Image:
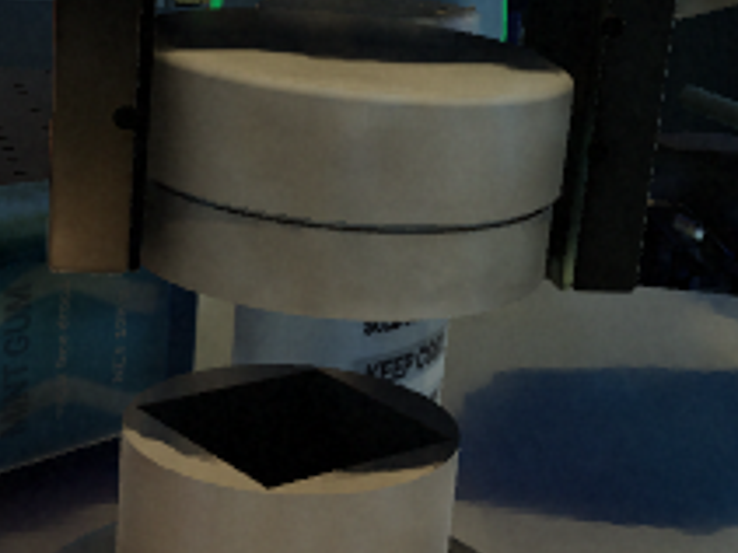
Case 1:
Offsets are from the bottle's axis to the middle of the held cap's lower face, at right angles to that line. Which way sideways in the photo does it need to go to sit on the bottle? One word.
left
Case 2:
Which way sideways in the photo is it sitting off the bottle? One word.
right
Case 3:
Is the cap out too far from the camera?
Yes
